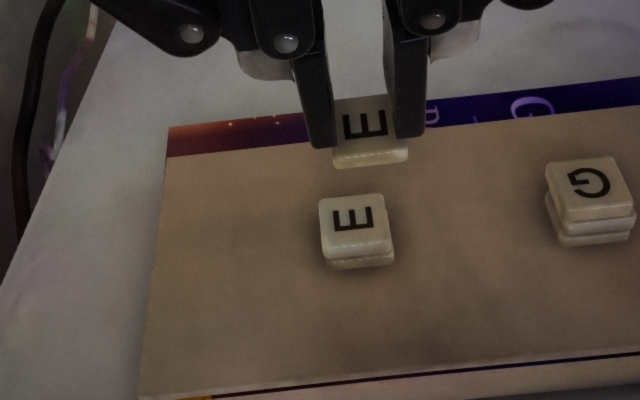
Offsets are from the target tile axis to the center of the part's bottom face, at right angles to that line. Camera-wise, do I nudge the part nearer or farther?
nearer
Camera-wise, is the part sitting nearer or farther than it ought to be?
farther
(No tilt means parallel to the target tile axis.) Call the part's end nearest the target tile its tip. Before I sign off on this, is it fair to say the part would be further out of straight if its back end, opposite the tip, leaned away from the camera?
No
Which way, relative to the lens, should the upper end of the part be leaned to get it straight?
Away from the lens
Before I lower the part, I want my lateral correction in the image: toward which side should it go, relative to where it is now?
The left.
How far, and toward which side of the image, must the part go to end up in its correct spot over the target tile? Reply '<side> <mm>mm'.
left 6mm
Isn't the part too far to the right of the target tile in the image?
Yes
